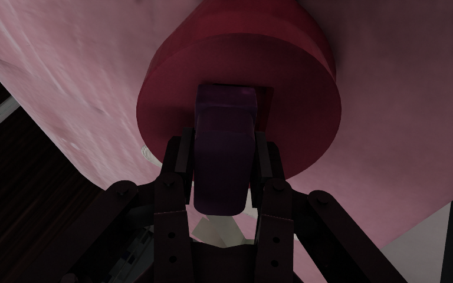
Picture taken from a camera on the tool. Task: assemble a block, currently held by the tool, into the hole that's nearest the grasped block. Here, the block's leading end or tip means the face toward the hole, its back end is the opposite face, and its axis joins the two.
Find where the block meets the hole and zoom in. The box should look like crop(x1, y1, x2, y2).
crop(60, 10, 290, 240)
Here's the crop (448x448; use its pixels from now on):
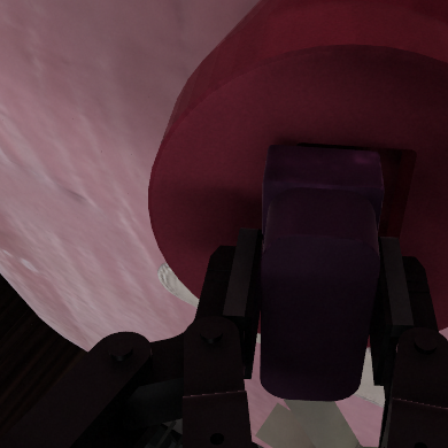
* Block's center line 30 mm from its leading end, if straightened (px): (314, 312)
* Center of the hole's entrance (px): (346, 232)
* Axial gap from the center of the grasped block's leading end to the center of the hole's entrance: 7 mm
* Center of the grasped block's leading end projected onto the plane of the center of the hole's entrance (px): (317, 222)
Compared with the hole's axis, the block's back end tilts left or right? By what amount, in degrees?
Right, 1°
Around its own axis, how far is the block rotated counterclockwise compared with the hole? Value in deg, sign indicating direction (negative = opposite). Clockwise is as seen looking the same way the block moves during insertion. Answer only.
0
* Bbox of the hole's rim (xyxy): [289, 142, 417, 302]
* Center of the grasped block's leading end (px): (316, 238)
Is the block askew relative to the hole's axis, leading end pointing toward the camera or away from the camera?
Away
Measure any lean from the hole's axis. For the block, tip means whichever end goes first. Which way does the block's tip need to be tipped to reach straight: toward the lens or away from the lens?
Toward the lens, by 6°.
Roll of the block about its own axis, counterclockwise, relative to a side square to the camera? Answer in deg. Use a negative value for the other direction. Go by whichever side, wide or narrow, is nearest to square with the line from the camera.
-3
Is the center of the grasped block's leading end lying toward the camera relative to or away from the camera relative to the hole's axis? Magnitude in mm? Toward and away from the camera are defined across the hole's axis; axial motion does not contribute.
Toward, 4 mm
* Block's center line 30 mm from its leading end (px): (315, 304)
